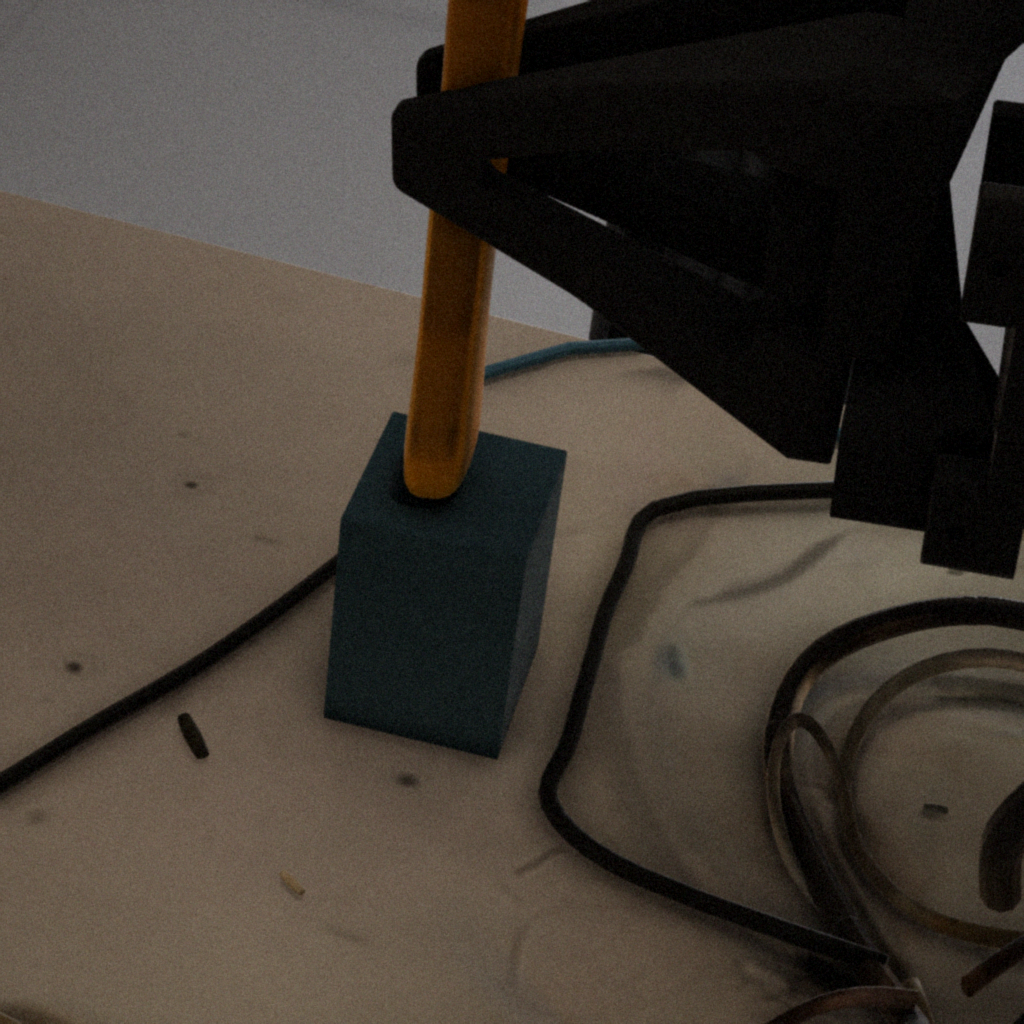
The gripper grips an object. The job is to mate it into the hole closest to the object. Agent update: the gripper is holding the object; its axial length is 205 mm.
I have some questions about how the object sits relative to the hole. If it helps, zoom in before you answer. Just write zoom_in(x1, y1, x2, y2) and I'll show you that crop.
zoom_in(230, 60, 790, 620)
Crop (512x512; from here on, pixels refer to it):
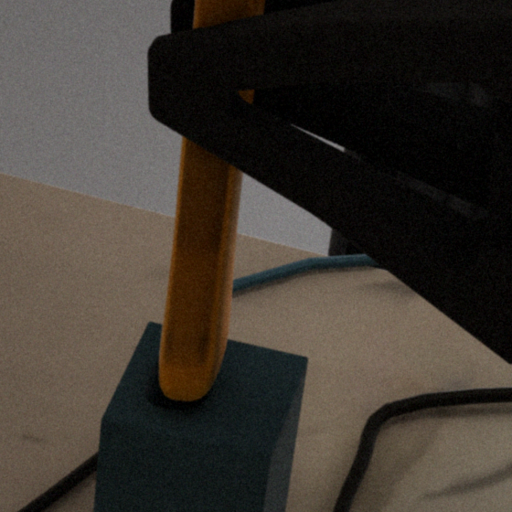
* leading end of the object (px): (188, 383)
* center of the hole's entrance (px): (181, 379)
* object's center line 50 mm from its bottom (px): (212, 172)
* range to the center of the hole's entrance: 44.6 cm
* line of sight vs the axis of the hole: 53°
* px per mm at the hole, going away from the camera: 3.1
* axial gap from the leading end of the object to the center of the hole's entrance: 1.3 mm
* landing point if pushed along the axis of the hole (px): (187, 389)
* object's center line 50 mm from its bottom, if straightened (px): (214, 157)

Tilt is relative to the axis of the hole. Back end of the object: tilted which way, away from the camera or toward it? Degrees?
Toward the camera, 5°

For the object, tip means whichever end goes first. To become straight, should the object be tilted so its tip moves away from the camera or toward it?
It should be tilted so its tip moves toward the camera.

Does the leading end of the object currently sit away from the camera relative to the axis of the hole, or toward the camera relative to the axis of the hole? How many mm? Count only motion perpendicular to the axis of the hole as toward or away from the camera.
toward, 2.9 mm

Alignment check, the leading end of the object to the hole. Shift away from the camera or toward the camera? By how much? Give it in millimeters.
away, 2.9 mm

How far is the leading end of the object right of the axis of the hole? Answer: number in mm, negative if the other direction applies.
1.3
